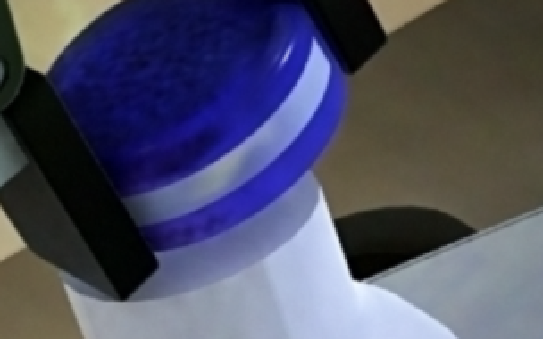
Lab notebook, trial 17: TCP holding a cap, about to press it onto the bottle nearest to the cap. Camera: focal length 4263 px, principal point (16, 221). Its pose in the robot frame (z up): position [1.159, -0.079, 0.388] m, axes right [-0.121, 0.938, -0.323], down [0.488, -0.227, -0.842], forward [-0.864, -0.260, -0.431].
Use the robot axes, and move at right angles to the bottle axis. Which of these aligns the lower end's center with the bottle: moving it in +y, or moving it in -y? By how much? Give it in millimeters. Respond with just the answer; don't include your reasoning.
-y, 5.5 mm
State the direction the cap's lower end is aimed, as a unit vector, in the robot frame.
[-0.17, 0.15, -0.97]
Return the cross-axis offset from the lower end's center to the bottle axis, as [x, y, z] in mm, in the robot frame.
[4.6, -5.5, 0.0]
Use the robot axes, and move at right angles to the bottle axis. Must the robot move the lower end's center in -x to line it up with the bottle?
No
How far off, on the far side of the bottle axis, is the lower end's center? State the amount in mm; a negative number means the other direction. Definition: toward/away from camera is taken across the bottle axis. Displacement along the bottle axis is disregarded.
3.1
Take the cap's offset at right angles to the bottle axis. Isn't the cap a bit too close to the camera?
No
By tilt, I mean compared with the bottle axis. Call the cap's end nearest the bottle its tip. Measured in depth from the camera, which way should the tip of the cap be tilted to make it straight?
Toward the camera
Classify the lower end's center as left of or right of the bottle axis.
Right
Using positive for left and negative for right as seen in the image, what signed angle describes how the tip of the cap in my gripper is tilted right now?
-11°
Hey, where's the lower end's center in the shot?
(210, 146)
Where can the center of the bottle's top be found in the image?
(187, 225)
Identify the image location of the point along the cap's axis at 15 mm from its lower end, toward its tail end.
(158, 64)
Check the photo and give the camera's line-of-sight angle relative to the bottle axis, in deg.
64 deg
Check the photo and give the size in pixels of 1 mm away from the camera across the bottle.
3.4
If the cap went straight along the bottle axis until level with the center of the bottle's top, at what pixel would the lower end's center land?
(229, 199)
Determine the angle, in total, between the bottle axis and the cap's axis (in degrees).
13 deg
